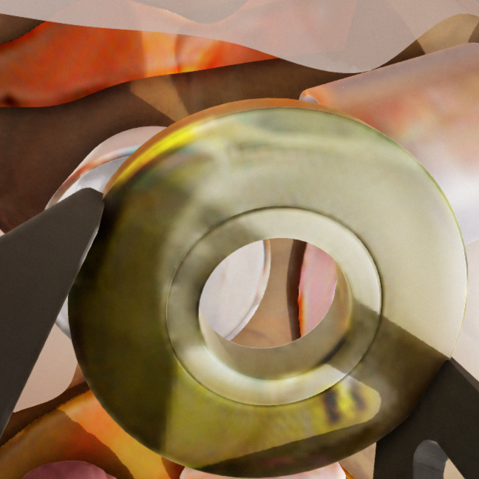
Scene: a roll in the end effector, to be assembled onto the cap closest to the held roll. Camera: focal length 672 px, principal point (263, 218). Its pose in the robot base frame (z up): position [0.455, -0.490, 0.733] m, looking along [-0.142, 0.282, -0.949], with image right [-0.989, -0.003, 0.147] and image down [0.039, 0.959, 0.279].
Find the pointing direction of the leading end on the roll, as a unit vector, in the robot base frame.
[-0.01, -0.03, -1.00]
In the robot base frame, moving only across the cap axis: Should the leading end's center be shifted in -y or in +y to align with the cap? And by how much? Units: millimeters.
+y, 4 mm
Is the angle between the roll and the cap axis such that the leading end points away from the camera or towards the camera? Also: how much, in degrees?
Towards, 2°
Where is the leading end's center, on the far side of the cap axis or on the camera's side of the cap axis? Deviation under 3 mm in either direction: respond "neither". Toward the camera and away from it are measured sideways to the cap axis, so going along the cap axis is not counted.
neither
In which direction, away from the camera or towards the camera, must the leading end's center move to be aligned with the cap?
Away
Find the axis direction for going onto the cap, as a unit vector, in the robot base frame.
[0.00, 0.00, -1.00]
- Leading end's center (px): (266, 283)
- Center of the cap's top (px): (154, 263)
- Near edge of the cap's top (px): (130, 147)
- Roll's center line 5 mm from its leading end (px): (271, 297)
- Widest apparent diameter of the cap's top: 236 px
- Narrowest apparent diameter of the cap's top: 221 px
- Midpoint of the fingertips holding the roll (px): (258, 303)
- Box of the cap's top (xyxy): [34, 147, 269, 367]
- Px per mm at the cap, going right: 5.5
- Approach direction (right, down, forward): [-0.15, -0.28, 0.95]
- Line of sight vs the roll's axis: 25°
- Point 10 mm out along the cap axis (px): (154, 283)
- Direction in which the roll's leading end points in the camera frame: [-0.14, -0.31, 0.94]
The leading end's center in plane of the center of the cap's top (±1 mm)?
No
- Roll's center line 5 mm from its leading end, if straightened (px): (271, 296)
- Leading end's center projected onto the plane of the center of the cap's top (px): (248, 240)
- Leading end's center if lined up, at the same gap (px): (154, 312)
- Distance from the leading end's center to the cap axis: 18 mm
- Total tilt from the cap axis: 2°
